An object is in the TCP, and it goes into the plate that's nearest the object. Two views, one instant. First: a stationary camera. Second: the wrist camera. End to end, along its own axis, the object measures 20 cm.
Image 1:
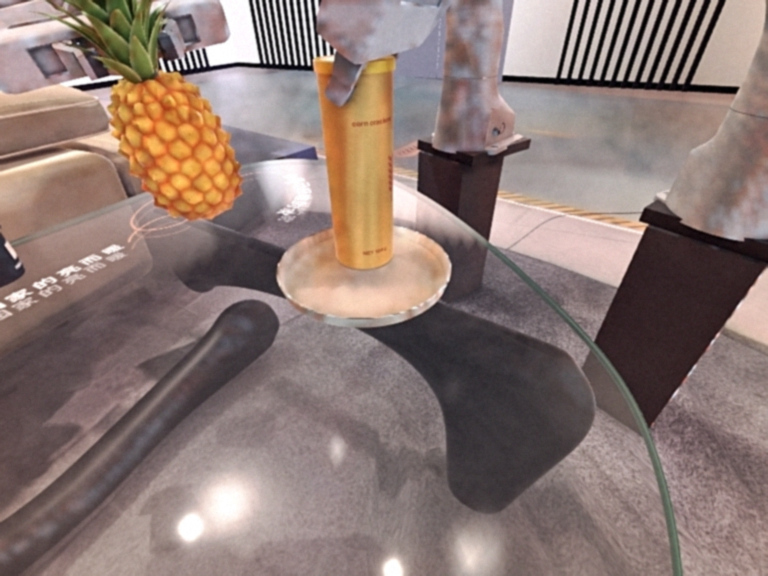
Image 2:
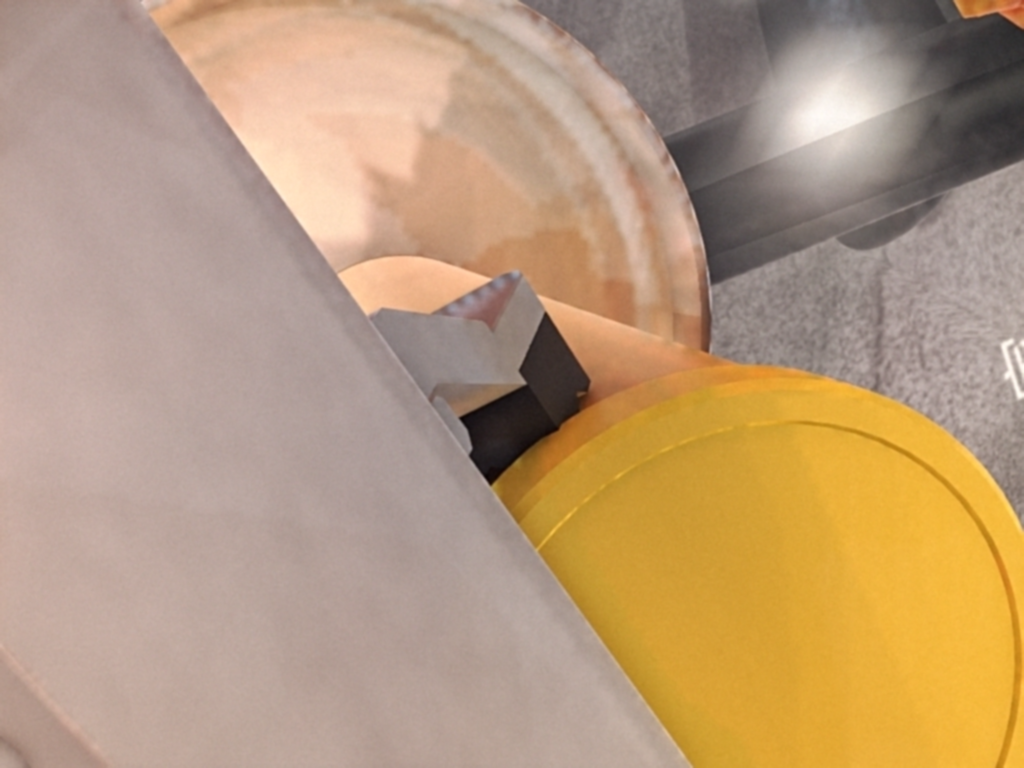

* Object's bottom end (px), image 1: (365, 255)
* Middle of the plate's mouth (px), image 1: (363, 262)
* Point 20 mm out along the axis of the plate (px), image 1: (362, 247)
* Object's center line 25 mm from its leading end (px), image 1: (363, 236)
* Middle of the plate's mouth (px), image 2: (360, 348)
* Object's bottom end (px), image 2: (401, 383)
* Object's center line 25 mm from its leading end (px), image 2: (419, 400)
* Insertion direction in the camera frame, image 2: [-0.27, -0.17, 0.95]
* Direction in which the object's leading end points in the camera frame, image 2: [-0.27, -0.17, 0.95]
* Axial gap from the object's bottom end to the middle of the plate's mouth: 1.0 mm
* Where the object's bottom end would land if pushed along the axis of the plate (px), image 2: (400, 382)
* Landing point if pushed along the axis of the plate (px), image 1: (365, 255)
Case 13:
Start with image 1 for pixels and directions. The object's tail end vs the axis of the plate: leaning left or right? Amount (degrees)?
0 deg
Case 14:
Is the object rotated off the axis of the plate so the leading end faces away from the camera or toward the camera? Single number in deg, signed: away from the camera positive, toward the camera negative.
0
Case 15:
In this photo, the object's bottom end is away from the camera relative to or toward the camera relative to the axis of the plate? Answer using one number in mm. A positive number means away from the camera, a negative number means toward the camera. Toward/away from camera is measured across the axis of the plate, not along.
14.0
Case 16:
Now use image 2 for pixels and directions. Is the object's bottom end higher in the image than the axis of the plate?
No
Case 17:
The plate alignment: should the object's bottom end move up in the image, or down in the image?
Up
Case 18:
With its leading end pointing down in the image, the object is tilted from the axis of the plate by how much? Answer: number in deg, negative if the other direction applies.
0
